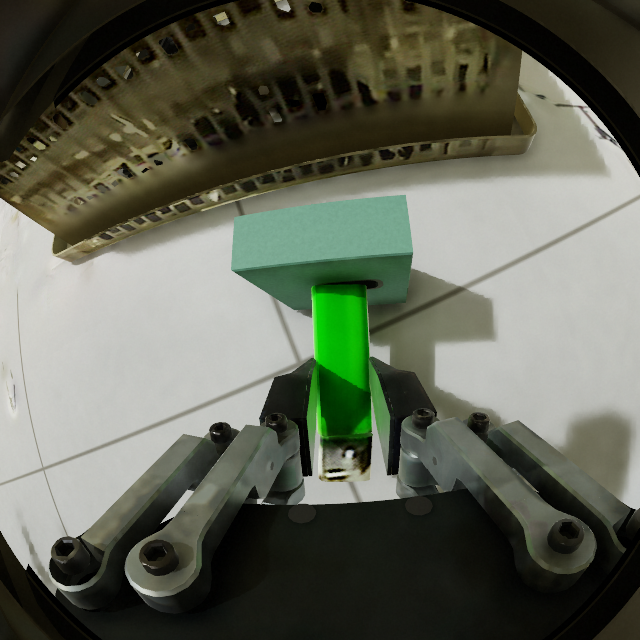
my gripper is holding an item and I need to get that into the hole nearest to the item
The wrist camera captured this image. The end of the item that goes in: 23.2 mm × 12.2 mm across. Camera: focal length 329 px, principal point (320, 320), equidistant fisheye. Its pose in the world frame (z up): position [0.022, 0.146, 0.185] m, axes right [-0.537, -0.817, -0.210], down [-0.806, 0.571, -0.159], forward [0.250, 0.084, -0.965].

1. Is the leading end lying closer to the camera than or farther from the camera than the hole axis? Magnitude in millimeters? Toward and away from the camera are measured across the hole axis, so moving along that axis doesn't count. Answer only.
Closer, 6.3 mm
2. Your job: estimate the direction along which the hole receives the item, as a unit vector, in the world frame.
[0.85, -0.53, 0.00]
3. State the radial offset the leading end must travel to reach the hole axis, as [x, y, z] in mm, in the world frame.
[-2.0, -3.3, -6.9]
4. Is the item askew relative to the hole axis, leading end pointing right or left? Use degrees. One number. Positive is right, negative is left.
0.0
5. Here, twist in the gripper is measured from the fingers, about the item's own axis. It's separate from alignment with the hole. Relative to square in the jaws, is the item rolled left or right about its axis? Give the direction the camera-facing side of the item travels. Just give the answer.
Right
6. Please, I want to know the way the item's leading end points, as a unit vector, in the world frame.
[0.84, -0.54, 0.10]
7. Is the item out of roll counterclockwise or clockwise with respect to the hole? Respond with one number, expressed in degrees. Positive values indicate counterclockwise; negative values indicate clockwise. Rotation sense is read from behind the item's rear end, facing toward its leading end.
-17.8
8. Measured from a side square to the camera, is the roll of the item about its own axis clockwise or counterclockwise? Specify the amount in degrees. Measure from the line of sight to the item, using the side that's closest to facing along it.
Clockwise, 8.8 deg
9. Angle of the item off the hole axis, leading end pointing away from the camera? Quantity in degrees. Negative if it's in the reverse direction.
-5.7
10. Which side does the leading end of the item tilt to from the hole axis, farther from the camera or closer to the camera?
Closer
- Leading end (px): (338, 287)
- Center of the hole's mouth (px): (349, 286)
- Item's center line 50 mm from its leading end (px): (342, 405)
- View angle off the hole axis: 74.6 deg
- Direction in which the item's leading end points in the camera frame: [-0.03, -1.00, 0.07]
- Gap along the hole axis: 2.0 mm
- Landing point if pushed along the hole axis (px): (338, 282)
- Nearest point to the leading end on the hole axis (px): (349, 290)
